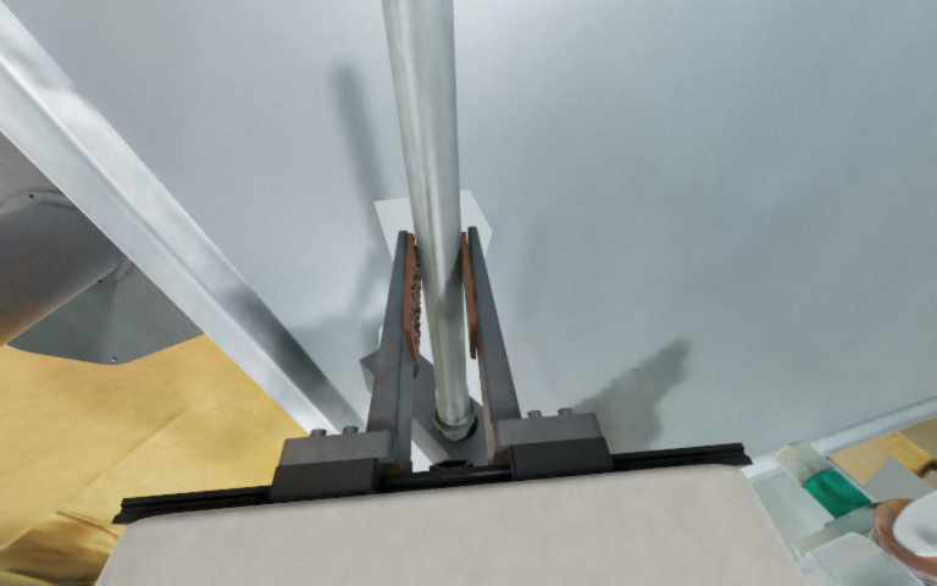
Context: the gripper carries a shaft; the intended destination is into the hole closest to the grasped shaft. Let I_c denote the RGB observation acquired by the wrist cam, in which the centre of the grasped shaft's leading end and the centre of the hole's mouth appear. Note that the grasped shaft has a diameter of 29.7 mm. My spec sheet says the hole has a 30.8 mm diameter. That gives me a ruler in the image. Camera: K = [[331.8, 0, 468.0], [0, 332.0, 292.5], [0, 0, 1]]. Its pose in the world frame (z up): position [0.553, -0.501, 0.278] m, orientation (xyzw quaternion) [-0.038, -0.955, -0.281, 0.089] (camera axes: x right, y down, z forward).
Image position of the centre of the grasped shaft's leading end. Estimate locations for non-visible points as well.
(455, 426)
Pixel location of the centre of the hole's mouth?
(457, 422)
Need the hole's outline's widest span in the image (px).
41 px
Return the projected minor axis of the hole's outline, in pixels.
35 px
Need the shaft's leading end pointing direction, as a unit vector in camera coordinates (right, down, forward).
[0.02, 0.75, 0.66]
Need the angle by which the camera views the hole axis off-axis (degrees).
36°
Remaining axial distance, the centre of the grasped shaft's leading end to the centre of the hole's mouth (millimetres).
1.8 mm
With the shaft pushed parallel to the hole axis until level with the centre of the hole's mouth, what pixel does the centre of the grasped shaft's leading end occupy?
(455, 428)
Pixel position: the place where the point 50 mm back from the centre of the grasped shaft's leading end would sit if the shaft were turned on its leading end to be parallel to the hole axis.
(452, 380)
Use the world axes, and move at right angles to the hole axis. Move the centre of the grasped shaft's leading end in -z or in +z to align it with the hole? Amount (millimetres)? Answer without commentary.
-z, 4.8 mm
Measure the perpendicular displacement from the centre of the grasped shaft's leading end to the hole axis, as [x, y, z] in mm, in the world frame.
[-2.6, 0.0, -4.8]
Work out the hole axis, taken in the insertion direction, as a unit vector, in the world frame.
[0.00, 1.00, 0.00]
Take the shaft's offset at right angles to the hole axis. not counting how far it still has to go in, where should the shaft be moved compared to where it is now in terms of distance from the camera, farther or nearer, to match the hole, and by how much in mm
farther, 5.1 mm
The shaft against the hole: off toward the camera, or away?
toward the camera
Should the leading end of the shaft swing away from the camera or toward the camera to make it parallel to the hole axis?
Toward
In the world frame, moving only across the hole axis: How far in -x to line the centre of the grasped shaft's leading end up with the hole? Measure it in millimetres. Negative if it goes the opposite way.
2.6
